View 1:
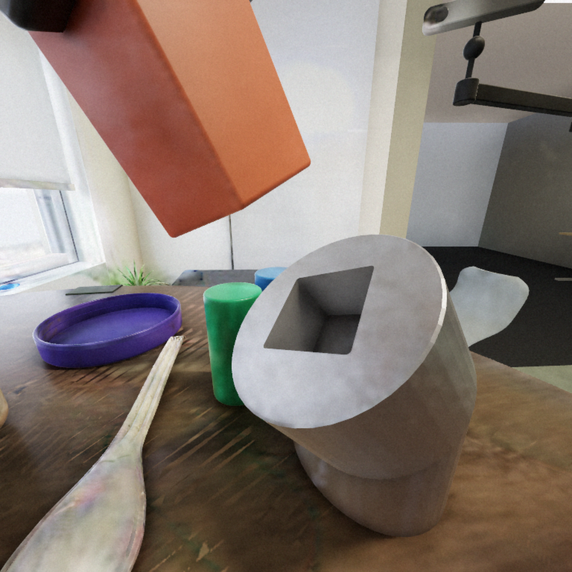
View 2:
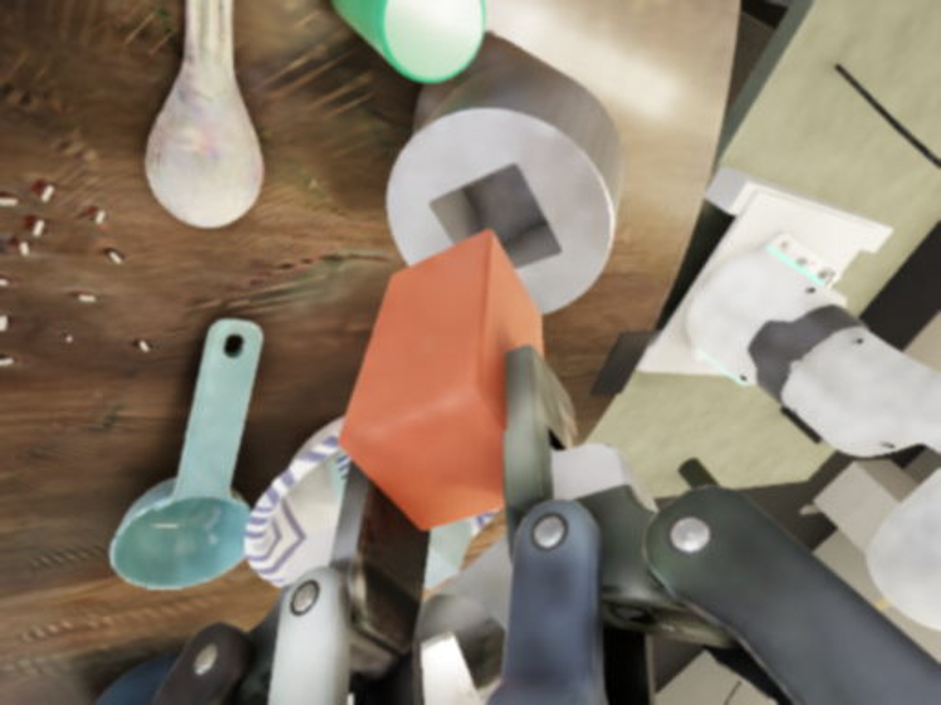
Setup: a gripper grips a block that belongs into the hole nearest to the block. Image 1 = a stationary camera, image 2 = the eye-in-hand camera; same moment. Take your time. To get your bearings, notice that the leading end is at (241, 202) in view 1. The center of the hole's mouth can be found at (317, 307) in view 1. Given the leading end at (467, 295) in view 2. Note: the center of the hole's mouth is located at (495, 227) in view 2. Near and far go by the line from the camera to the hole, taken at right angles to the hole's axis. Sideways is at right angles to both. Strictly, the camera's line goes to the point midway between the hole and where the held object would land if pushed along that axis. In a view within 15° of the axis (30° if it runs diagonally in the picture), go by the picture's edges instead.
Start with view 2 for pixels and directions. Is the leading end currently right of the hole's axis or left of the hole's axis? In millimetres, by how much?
right, 1.0 mm
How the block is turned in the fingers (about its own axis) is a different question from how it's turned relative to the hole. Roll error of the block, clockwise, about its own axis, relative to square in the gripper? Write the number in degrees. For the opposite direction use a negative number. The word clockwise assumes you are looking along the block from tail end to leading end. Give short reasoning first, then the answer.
Across its leading end, its midline runs from (420, 316) to (518, 273)
Square in the fingers, that would run from (419, 315) to (518, 273)
So it's rolled about 0°
Answer: 0
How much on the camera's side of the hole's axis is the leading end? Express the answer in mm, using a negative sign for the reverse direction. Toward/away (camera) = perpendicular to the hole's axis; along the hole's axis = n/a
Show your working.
View 2: leading end at (467, 295), hole at (495, 227)
View 1: leading end at (241, 202), hole at (317, 307)
Let g be the gap along the axis, d the offset away from view 2's camera, and s the offset to the right in view 2
s ≈ 1.0 mm
In view 2 it looks 18.9 mm out along the axis: 0.54 g + 0.84 d = 18.9
In view 1 it looks 32.7 mm out along the axis: 0.78 g - 0.61 d - 0.09 s = 32.7
Solving: g = 39.7 mm, d = -3.0 mm
Answer: 3.0
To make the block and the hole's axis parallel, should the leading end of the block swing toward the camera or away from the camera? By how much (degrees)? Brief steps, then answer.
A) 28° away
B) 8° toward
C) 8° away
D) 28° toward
Leading end at (467, 295)
50 mm back along its center line: (449, 433)
If it were straight, that would be at (402, 439)
The difference has a component of 20.0 px toward the camera
At about 3.05 px/mm, that's 20.0 / 3.05 = 6.6 mm
Its tail end leans asin(6.6 / 50) = 8° that way, so its leading end points away from the camera
Answer: B
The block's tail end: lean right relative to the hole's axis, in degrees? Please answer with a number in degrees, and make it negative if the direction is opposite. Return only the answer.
9
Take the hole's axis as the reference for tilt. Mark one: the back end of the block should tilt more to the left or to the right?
left
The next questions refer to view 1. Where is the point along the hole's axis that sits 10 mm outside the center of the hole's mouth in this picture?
(301, 287)
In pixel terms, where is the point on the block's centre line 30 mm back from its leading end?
(169, 66)
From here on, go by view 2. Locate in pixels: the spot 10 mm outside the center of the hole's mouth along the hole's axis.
(487, 243)
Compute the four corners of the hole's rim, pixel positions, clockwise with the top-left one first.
(426, 202), (516, 161), (563, 252), (477, 282)
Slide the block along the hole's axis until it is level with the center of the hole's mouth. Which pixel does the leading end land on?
(501, 221)
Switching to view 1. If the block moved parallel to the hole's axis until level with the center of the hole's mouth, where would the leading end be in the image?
(317, 300)
